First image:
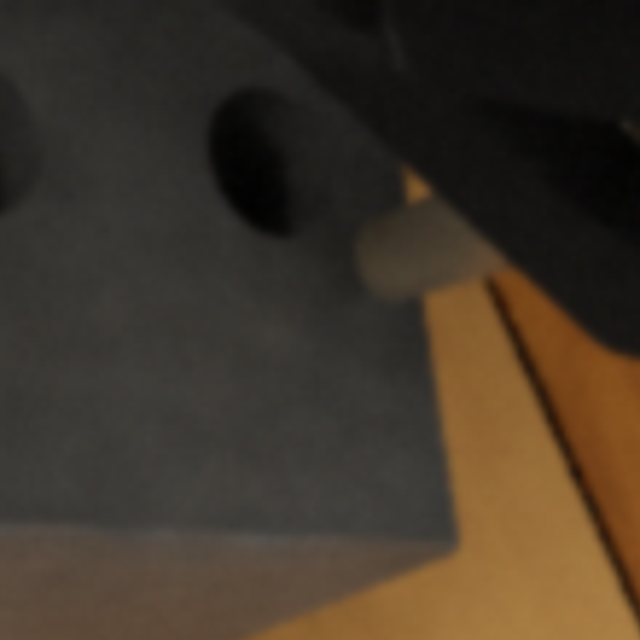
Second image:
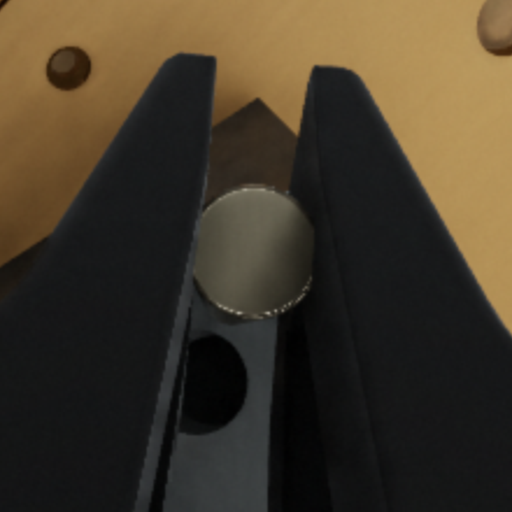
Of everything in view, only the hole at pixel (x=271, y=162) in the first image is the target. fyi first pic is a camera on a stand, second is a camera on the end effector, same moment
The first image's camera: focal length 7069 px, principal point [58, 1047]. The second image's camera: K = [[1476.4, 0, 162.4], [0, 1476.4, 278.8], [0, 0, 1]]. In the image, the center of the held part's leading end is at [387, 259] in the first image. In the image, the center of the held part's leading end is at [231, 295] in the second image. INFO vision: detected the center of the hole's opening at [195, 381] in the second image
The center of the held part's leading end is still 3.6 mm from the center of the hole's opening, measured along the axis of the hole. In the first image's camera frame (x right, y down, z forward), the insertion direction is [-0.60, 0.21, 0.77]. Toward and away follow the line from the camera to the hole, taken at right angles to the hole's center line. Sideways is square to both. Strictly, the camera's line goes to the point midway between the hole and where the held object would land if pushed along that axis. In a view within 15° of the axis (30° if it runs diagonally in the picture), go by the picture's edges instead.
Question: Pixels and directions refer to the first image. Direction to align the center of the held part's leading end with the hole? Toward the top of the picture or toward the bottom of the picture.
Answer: up
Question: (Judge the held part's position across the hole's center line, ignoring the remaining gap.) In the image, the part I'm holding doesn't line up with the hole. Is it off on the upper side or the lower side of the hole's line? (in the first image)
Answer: lower
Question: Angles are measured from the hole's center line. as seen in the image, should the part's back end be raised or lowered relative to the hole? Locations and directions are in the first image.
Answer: it should be raised.
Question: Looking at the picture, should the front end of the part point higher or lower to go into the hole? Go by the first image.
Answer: lower
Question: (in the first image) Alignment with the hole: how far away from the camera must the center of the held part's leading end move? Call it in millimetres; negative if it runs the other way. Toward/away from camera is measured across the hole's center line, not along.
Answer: -1.7
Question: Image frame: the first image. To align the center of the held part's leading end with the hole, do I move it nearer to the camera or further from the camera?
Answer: nearer
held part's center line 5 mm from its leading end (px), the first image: [442, 240]
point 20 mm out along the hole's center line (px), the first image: [496, 51]
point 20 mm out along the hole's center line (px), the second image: [173, 383]
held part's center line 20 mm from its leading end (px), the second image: [240, 277]
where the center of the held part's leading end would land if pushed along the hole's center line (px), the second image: [234, 297]
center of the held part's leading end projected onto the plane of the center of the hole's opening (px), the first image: [348, 277]
